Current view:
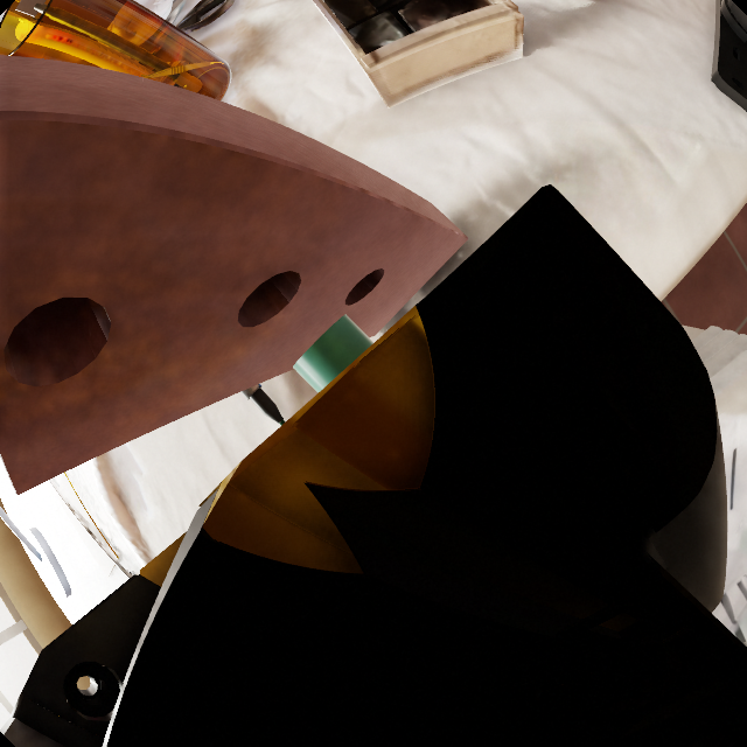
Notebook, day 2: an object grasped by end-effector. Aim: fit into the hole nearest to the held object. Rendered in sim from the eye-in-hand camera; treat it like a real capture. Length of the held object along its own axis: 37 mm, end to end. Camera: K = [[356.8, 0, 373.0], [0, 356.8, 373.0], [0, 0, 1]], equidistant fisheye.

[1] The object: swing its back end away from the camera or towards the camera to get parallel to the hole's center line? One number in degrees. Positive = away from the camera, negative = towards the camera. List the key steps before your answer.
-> If it were straight, the object would be seen about 75° from end-on
It's seen about 85° from end-on
Its back end leans 85 - 75 = 10° away from the camera, so its leading end points towards the camera
=> -10
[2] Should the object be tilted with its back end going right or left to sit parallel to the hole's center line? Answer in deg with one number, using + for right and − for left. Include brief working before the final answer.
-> Leading end at (318, 340)
10 mm back along its center line: (352, 375)
If it were straight, that would be at (350, 377)
The difference has a component of 3.5 px right
At about 4.99 px/mm, that's 3.5 / 4.99 = 0.7 mm
Its back end leans asin(0.7 / 10) = 4° that way, so its leading end points left
=> -4
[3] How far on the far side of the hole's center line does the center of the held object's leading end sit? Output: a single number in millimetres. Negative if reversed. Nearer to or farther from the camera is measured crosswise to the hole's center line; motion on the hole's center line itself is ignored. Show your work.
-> Leading end at (318, 340), hole at (270, 300)
Gap along the axis ≈ 14.9 mm
Pushed straight in, it lands at (275, 289)
Its miss has a component of 4.9 px towards the camera
Scale that way ≈ 1.96 px/mm
Offset = 4.9 / 1.96 = 2.5 mm
=> -2.5
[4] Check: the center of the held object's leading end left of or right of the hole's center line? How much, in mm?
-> right, 2.3 mm
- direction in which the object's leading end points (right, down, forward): [-0.70, -0.71, -0.09]
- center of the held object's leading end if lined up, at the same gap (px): (311, 349)
